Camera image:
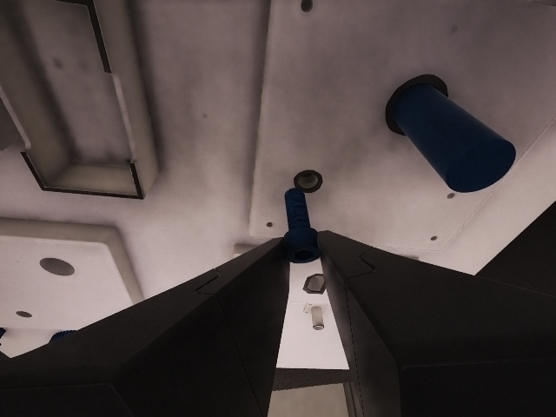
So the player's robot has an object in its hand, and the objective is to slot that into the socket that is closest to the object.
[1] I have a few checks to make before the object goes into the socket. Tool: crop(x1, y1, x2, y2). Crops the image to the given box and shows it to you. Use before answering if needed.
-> crop(240, 140, 360, 260)
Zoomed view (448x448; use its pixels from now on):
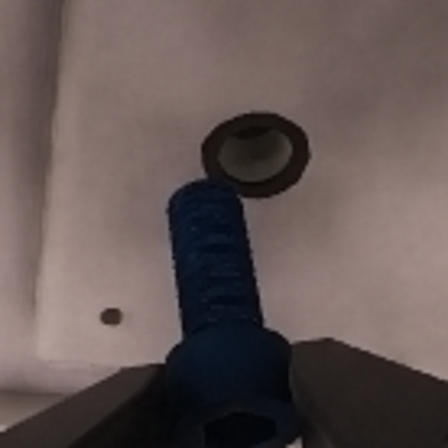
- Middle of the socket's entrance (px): x=255, y=156
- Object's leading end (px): x=204, y=204
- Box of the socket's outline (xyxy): [218, 126, 293, 186]
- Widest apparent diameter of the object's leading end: 76 px
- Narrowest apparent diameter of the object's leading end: 49 px
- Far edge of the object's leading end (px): x=208, y=228
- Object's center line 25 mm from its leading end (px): x=234, y=404
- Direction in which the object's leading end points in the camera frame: [-0.08, -0.79, 0.61]
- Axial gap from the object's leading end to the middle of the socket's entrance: 10.6 mm
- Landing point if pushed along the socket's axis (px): x=198, y=148
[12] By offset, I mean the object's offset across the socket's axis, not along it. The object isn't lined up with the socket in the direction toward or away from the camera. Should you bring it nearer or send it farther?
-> Farther
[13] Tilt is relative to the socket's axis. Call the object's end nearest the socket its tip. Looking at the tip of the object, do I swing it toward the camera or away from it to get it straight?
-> Away
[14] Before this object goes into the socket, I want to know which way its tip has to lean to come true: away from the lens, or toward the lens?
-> Away from the lens
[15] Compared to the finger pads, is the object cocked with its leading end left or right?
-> Left
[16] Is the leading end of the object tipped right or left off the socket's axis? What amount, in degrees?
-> Left, 2 degrees
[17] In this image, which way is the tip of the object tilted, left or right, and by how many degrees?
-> Left, 2 degrees
